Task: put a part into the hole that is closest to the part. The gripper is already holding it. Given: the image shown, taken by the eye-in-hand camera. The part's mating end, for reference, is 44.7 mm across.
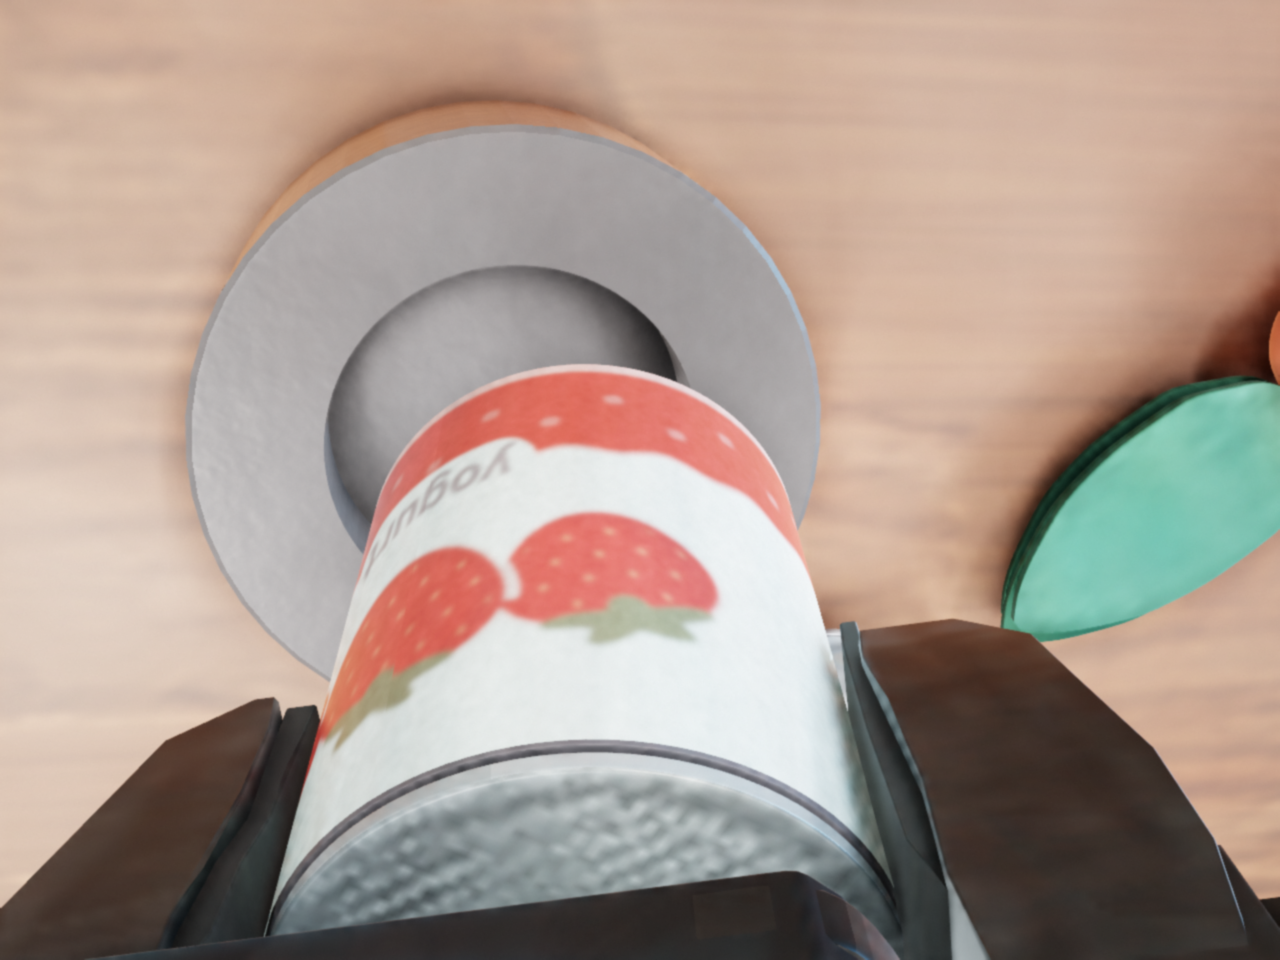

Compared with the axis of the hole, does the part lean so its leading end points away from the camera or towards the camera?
towards

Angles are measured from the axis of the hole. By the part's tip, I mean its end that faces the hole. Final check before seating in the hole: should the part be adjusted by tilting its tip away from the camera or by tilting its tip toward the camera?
It should be adjusted by tilting its tip 7° away from the camera.

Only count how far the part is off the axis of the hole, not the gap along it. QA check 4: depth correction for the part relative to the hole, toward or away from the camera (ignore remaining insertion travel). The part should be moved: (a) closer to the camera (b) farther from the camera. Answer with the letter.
a

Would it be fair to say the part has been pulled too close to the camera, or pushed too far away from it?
pushed

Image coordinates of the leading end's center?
[584, 552]

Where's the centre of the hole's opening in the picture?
[515, 450]

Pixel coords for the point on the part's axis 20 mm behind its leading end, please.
[585, 664]

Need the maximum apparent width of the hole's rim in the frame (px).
375

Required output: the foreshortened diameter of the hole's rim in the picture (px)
351

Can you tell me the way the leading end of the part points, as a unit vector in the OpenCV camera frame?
[-0.04, -0.48, 0.88]

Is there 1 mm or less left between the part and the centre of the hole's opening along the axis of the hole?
no

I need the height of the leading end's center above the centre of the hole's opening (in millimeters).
33

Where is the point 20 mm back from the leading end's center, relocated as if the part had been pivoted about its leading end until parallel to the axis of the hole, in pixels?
[612, 636]

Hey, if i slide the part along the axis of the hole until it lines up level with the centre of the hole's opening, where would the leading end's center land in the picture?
[551, 451]

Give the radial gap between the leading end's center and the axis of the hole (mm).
5
